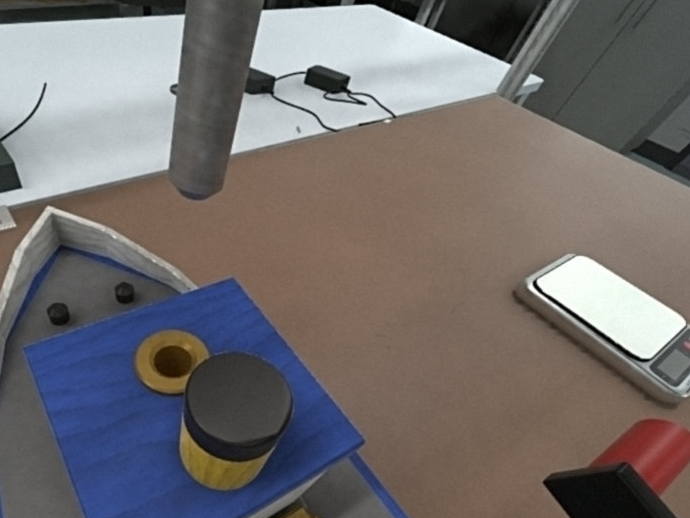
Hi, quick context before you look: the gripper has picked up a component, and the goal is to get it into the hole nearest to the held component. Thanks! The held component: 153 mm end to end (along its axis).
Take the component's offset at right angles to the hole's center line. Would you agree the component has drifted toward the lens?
No
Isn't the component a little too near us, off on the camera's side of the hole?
No
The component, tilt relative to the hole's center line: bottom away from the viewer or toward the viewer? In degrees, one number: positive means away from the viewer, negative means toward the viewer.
-6.6
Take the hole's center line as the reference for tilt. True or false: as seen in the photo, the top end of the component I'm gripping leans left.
False
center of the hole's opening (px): [173, 358]
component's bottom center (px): [193, 192]
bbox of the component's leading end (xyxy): [168, 180, 218, 205]
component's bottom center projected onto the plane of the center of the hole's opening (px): [183, 345]
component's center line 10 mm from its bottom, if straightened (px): [199, 118]
